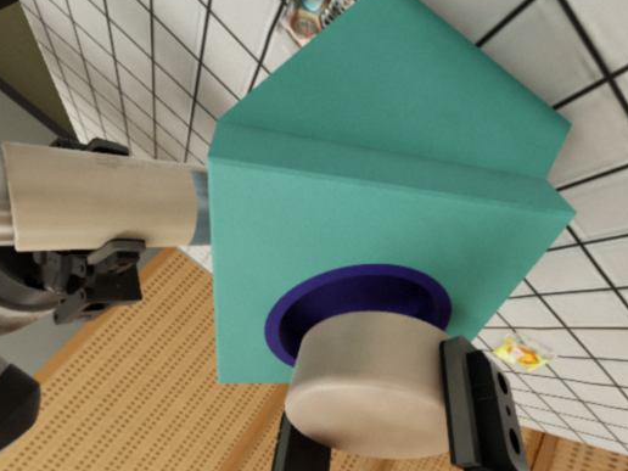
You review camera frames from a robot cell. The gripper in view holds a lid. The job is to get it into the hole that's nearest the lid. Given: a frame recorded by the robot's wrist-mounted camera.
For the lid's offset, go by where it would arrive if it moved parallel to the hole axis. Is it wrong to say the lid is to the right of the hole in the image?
No

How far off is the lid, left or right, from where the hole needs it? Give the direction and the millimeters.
6 mm right

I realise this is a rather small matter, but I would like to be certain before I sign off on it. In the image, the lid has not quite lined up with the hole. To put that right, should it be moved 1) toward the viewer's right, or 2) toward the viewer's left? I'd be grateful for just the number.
2

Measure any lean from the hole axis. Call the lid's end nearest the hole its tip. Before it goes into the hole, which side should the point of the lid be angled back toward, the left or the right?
It should be angled back toward the left.

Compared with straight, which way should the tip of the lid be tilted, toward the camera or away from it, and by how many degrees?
Toward the camera, 3°

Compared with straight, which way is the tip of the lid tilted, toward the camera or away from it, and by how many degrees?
Away from the camera, 3°

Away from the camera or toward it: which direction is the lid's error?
Away from the camera.
